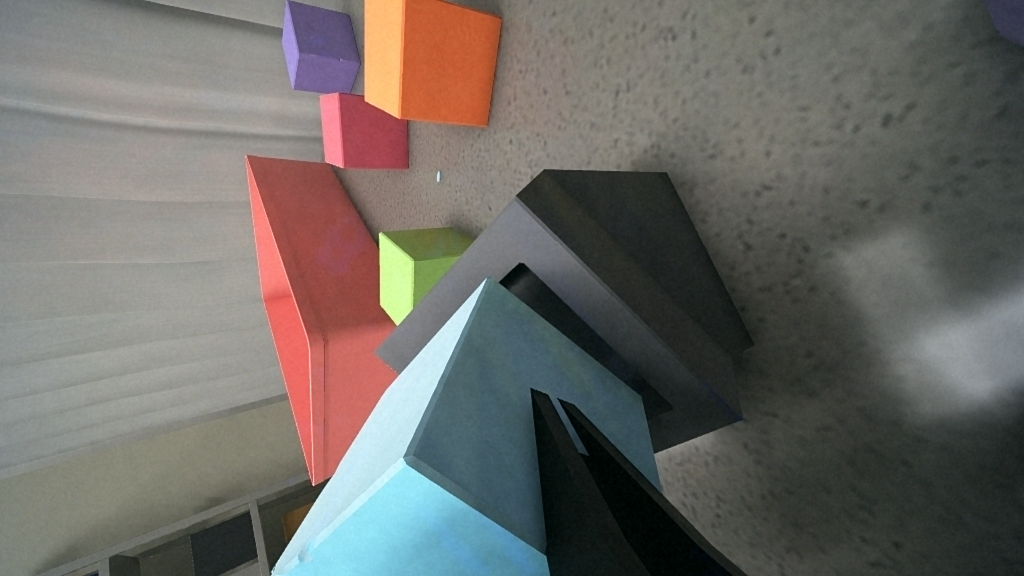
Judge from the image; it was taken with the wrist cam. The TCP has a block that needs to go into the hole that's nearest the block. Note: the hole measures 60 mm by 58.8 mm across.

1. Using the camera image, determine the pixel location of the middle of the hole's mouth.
[531, 381]

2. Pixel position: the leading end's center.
[507, 393]

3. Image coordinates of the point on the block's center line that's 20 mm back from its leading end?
[495, 445]

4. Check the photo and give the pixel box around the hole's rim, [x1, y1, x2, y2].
[415, 260, 675, 469]

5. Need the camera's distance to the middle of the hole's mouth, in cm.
12.9 cm

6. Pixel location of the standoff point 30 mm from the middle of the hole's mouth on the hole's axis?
[497, 461]

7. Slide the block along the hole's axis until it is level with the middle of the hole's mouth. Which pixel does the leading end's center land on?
[516, 374]

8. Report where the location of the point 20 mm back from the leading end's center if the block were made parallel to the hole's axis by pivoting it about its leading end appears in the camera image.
[481, 447]

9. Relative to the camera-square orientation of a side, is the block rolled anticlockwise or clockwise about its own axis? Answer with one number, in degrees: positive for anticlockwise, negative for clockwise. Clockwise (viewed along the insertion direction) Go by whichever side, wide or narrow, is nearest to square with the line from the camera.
-29

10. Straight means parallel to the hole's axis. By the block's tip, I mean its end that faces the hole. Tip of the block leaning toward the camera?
No

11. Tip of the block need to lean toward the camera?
Yes

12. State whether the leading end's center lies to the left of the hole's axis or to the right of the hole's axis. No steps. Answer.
Left

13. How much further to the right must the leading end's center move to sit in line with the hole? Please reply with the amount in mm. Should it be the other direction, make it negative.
+5.3

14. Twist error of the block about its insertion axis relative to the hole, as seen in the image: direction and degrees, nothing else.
counterclockwise 2°

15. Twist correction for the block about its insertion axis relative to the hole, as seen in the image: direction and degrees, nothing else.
clockwise 2°

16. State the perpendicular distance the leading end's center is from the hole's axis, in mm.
5.3 mm
